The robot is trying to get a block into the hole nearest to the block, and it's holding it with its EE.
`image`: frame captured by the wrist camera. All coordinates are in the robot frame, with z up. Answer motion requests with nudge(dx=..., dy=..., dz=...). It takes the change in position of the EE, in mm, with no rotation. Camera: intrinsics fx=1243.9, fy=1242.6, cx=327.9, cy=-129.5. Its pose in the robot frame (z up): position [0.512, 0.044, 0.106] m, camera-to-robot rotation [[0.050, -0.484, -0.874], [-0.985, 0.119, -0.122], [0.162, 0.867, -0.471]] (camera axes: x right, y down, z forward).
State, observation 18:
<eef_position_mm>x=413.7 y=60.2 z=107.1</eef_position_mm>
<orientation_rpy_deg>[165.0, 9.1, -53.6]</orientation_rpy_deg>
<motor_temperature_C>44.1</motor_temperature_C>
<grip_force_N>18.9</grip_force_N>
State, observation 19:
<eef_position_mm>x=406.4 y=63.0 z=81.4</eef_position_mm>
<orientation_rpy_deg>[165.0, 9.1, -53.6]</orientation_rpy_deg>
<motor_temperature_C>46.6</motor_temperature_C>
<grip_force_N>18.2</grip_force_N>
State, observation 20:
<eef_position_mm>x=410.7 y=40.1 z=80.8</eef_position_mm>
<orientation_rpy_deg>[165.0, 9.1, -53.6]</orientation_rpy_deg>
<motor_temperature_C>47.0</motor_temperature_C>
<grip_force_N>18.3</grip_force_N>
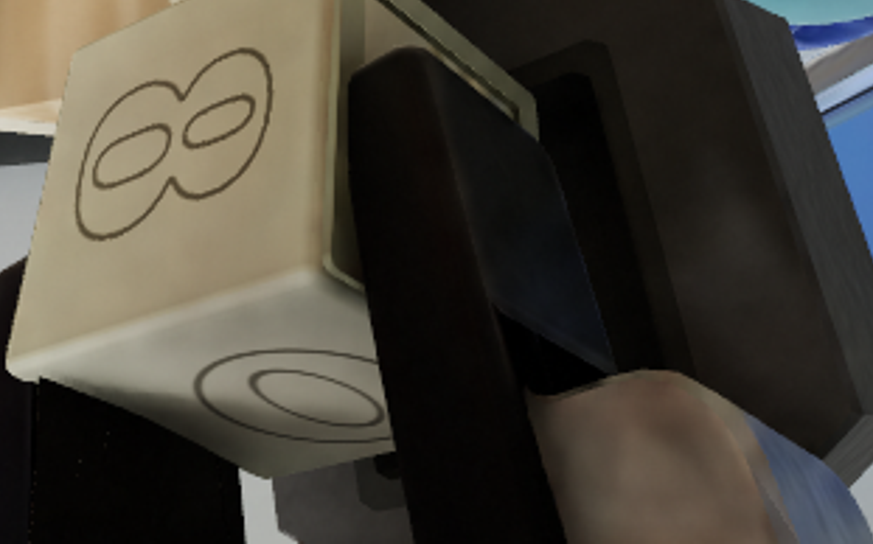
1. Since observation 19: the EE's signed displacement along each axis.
x=4.3 y=-22.9 z=-0.6
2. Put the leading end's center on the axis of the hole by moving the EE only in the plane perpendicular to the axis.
nudge(dx=-1.1, dy=1.2, dz=-1.6)
